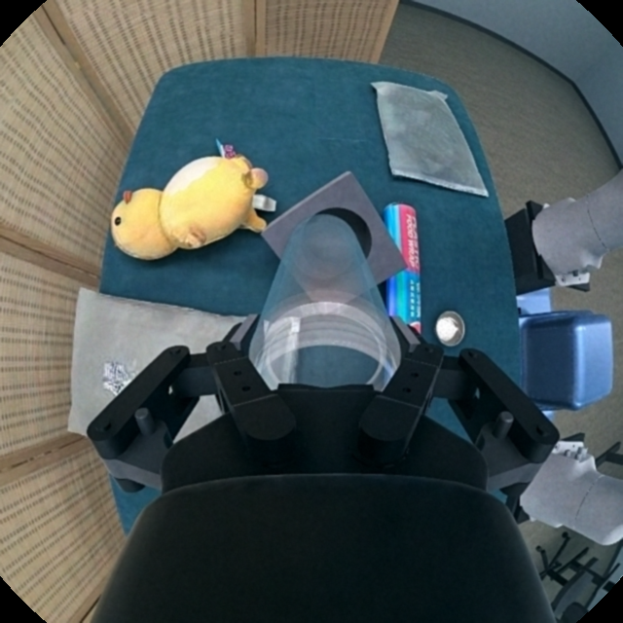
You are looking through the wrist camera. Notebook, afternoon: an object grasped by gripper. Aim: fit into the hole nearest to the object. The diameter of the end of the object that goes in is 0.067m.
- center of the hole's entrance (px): (336, 242)
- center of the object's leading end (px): (323, 246)
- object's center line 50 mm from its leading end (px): (323, 265)
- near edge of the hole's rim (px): (334, 207)
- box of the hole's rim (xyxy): [300, 207, 371, 275]
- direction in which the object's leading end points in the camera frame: [0.03, -0.51, 0.86]
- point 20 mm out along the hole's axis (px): (337, 248)

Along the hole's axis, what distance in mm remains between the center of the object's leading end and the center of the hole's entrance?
Unclear at this size: probably 0 to 22 mm. A closer look would help.
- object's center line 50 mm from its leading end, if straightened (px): (322, 264)
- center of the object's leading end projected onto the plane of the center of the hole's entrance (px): (323, 245)

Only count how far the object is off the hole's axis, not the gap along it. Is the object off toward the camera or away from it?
away

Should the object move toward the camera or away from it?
toward

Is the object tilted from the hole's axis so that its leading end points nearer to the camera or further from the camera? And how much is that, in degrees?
nearer, 1°
